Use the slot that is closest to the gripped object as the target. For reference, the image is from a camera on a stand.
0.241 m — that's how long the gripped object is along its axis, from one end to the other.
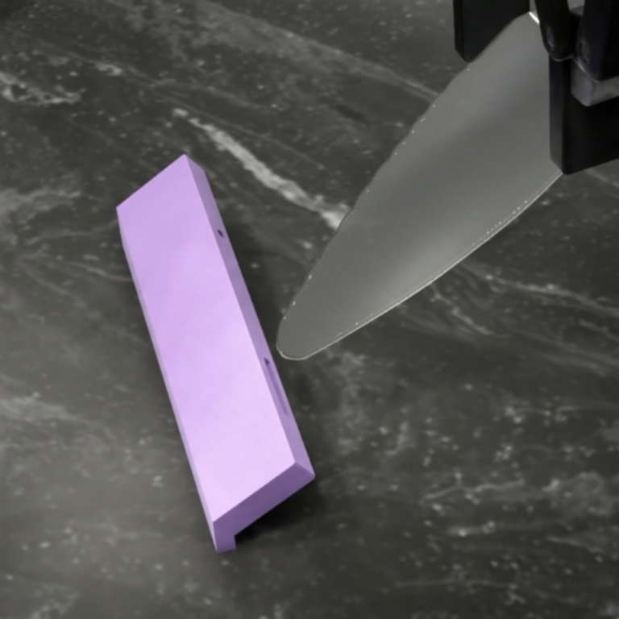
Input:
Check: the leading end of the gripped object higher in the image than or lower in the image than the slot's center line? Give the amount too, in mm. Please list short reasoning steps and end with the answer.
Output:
Leading end at (278, 351), slot at (276, 386)
Gap along the axis ≈ 6.0 mm
Pushed straight in, it lands at (262, 363)
Its miss has a component of 27.3 px toward the top of the picture
Scale that way ≈ 3.42 px/mm
Offset = 27.3 / 3.42 = 8.0 mm
So: Higher, 8.0 mm
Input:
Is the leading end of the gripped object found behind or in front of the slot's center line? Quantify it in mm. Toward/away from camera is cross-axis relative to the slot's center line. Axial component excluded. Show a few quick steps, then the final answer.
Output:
Leading end at (278, 351), slot at (276, 386)
Gap along the axis ≈ 6.0 mm
Pushed straight in, it lands at (262, 363)
Its miss has a component of 2.8 px away from the viewer
Scale that way ≈ 1.04 px/mm
Offset = 2.8 / 1.04 = 2.7 mm
So: Behind, 2.7 mm
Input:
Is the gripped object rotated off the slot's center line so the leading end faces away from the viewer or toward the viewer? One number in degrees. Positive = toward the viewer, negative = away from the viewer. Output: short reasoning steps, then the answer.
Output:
Leading end at (278, 351)
50 mm back along its center line: (404, 236)
If it were straight, that would be at (413, 251)
The difference has a component of 3.2 px away from the viewer
At about 0.72 px/mm, that's 3.2 / 0.72 = 4.4 mm
Its rear end leans asin(4.4 / 50) = 5° that way, so its leading end points toward the viewer
So: +5
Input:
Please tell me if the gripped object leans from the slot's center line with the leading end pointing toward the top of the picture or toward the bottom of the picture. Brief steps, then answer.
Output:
Leading end at (278, 351)
50 mm back along its center line: (404, 236)
If it were straight, that would be at (413, 251)
The difference has a component of 17.5 px toward the top of the picture
At about 3.5 px/mm, that's 17.5 / 3.5 = 5.0 mm
Its rear end leans asin(5.0 / 50) = 6° that way, so its leading end points toward the bottom of the picture
So: Down
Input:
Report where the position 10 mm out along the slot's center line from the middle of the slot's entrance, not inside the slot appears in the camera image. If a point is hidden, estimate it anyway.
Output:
(302, 367)
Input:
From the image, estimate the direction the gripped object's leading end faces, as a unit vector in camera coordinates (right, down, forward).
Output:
[-0.73, 0.66, 0.18]
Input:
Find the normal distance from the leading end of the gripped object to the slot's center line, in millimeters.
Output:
8.4 mm
